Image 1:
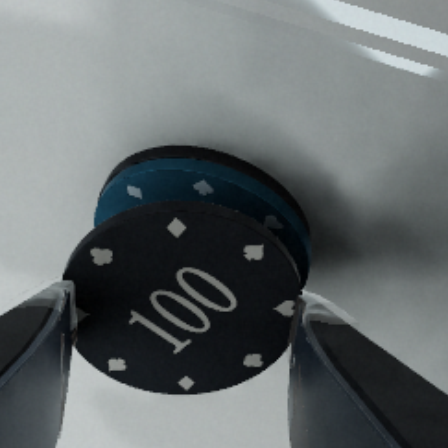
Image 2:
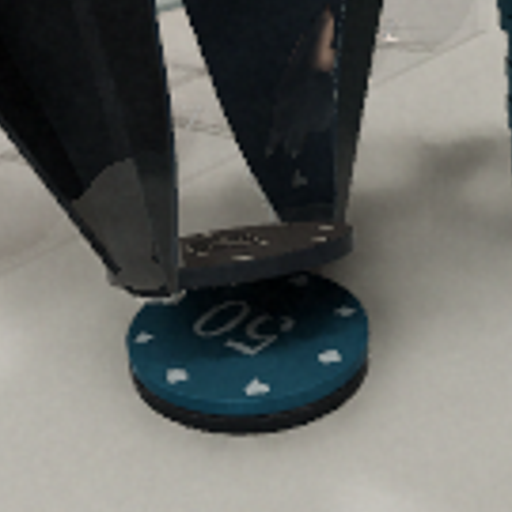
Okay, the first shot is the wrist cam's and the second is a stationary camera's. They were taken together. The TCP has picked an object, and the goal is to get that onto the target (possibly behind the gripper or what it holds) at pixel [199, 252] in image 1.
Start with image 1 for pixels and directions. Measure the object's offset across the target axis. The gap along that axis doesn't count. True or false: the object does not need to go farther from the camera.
False
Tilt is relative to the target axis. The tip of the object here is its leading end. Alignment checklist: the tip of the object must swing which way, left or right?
right
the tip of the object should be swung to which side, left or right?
right
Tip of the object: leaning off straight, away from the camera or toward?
Away
